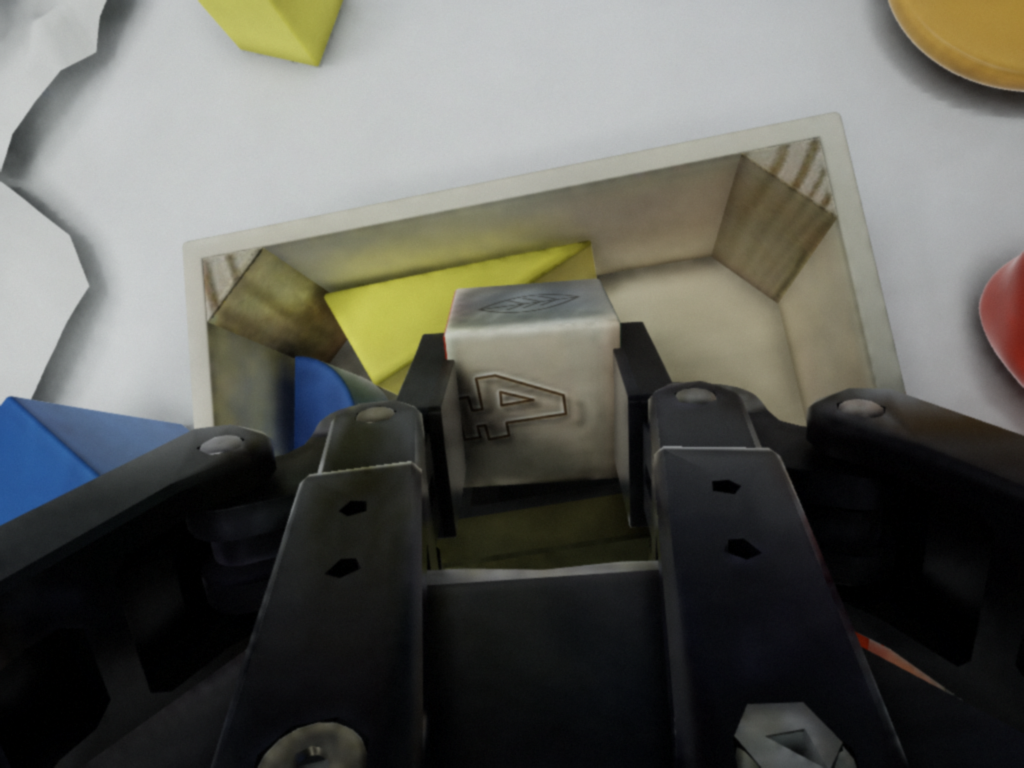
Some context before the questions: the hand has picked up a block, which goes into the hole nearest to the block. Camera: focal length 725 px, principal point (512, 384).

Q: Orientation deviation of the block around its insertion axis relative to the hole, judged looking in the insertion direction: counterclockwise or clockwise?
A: counterclockwise
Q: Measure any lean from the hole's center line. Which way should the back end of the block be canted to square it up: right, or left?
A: It should be canted left.
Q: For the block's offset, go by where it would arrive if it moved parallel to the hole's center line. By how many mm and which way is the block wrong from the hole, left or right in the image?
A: 3 mm left
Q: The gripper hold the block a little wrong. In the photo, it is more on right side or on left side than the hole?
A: Left side
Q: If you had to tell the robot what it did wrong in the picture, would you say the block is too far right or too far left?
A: I'd say it's too far left.
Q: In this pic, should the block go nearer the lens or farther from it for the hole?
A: Farther
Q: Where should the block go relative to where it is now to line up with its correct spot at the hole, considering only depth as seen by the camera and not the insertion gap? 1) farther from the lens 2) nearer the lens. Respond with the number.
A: 1
